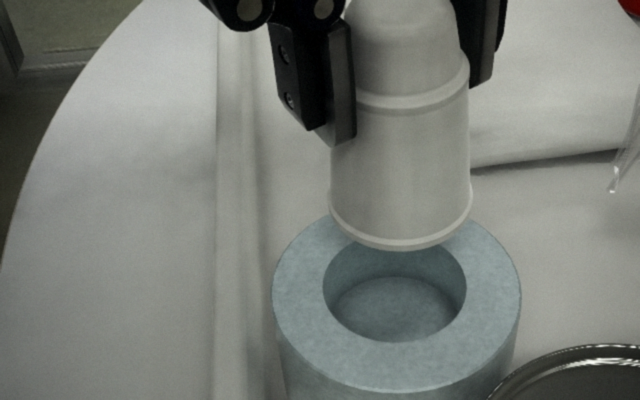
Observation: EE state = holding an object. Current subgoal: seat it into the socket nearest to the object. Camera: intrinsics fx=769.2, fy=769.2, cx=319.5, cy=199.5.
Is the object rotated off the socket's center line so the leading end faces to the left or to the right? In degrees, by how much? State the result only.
0°
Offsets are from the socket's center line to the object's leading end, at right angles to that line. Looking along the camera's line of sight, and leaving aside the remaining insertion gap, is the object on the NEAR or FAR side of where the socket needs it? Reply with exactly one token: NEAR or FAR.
FAR
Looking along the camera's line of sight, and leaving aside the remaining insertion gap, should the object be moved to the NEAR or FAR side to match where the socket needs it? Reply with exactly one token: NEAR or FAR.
NEAR
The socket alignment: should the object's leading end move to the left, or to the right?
left
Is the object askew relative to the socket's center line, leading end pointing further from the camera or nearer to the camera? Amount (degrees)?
0°
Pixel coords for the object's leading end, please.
x=399, y=199
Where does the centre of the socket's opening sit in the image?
x=393, y=283
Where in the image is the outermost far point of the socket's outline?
x=393, y=232
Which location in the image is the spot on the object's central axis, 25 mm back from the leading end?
x=399, y=138
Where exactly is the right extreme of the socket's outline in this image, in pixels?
x=466, y=284
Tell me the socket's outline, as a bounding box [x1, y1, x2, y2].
[322, 232, 466, 342]
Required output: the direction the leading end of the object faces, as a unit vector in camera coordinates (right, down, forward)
[0.07, 0.72, 0.69]
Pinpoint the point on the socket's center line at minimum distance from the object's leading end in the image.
x=393, y=231
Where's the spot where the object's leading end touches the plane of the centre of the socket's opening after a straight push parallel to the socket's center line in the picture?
x=399, y=252
